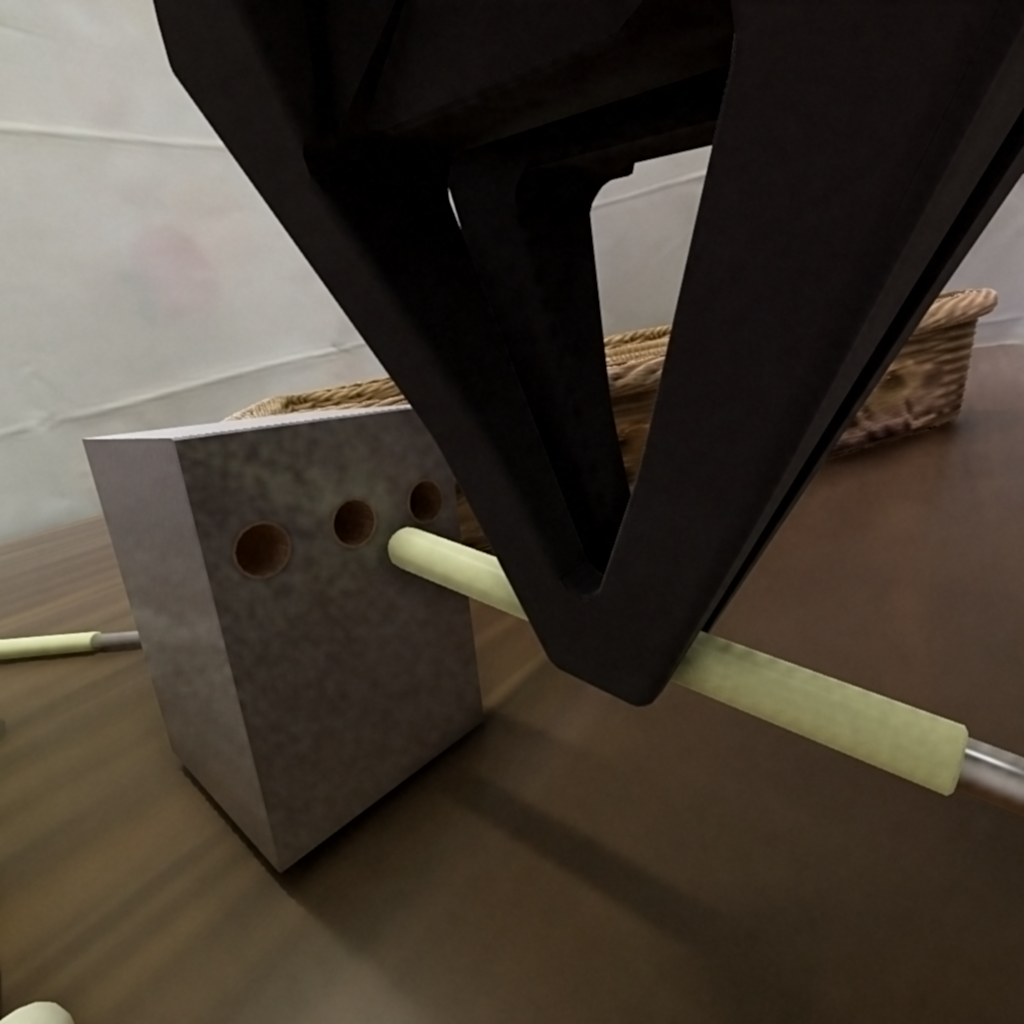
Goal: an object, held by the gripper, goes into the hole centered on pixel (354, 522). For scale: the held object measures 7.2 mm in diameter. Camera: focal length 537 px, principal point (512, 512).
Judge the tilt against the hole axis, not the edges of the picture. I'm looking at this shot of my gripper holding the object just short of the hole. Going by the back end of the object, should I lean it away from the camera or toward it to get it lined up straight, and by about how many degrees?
Toward the camera, 2°

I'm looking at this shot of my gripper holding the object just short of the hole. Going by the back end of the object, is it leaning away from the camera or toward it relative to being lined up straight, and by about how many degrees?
Away from the camera, 2°

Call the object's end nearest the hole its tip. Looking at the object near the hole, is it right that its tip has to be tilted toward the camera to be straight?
No

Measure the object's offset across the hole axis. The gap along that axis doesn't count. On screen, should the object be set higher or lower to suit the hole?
higher

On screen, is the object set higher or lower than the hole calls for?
lower

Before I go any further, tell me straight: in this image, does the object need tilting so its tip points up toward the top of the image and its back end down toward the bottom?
No

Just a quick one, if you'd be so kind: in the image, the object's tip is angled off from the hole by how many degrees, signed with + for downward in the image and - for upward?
-6°

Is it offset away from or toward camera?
Away

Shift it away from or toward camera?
Toward

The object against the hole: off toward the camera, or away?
away
